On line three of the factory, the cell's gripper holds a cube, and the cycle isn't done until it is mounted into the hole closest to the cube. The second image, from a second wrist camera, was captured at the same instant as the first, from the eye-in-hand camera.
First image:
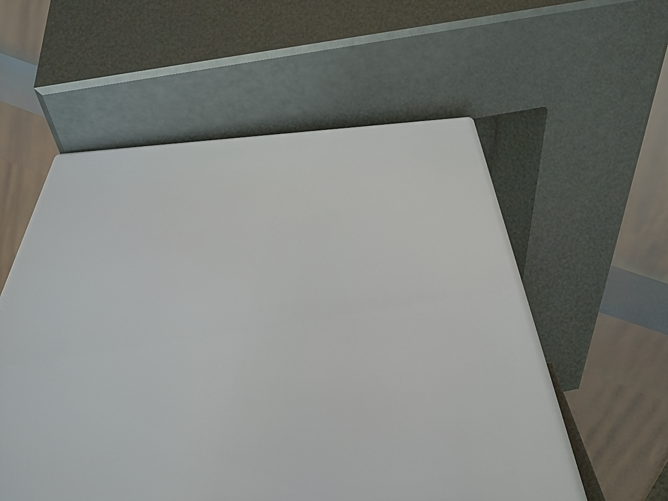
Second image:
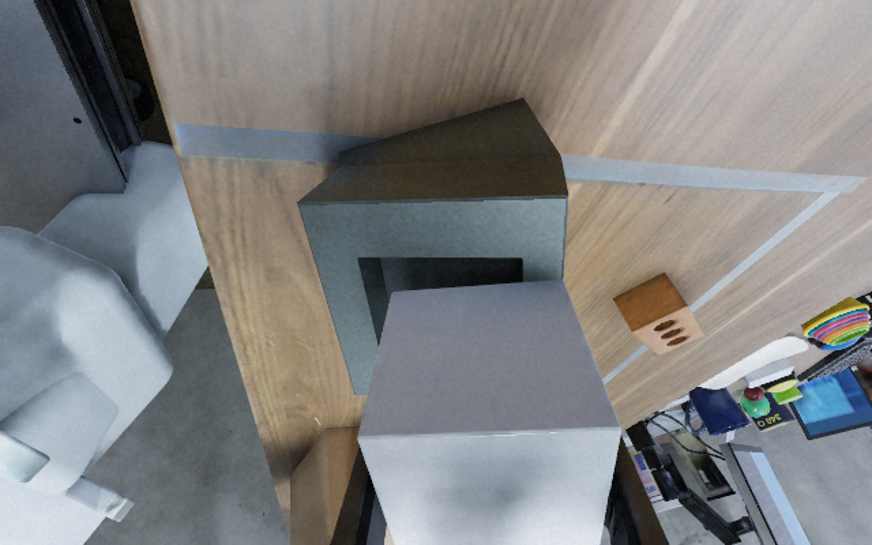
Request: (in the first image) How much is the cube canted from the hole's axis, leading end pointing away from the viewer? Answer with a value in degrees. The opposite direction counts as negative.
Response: 1

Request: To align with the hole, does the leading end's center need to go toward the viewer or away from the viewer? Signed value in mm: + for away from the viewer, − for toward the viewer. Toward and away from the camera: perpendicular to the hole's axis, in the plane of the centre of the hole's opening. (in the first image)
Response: 9.6

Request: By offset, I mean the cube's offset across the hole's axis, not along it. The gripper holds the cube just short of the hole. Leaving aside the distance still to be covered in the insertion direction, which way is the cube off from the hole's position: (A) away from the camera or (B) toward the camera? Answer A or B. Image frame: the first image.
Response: B

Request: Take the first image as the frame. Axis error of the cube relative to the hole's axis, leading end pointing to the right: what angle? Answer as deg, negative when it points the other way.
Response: 8

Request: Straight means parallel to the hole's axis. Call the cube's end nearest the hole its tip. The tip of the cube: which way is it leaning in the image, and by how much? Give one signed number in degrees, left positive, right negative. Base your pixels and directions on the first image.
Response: -8°

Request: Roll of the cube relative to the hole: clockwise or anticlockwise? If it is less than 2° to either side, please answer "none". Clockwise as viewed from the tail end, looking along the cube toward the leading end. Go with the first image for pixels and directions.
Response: none

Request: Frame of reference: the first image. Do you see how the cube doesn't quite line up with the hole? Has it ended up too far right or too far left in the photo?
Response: It's ended up too far left.

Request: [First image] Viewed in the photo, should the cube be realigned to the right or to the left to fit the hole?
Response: Right

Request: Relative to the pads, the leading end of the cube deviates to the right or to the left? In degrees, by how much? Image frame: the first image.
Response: 0°
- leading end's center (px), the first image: [288, 280]
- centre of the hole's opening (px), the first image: [368, 274]
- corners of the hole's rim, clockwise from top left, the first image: [164, 171], [548, 105], [513, 346], [231, 402]
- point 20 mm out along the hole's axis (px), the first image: [392, 351]
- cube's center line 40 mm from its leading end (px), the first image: [285, 476]
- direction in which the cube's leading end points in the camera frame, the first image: [-0.03, -0.69, 0.73]
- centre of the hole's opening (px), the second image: [444, 323]
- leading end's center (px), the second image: [480, 348]
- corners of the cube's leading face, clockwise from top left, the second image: [391, 290], [563, 278], [557, 397], [415, 403]
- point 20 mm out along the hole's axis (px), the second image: [435, 356]
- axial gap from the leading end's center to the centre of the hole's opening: 5.5 mm
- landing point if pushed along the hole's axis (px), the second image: [482, 339]
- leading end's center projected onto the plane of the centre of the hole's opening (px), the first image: [284, 259]

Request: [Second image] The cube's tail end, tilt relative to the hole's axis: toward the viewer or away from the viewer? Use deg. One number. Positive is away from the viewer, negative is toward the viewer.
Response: -1

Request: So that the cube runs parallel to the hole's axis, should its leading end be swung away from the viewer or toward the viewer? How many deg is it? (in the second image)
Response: toward, 1°
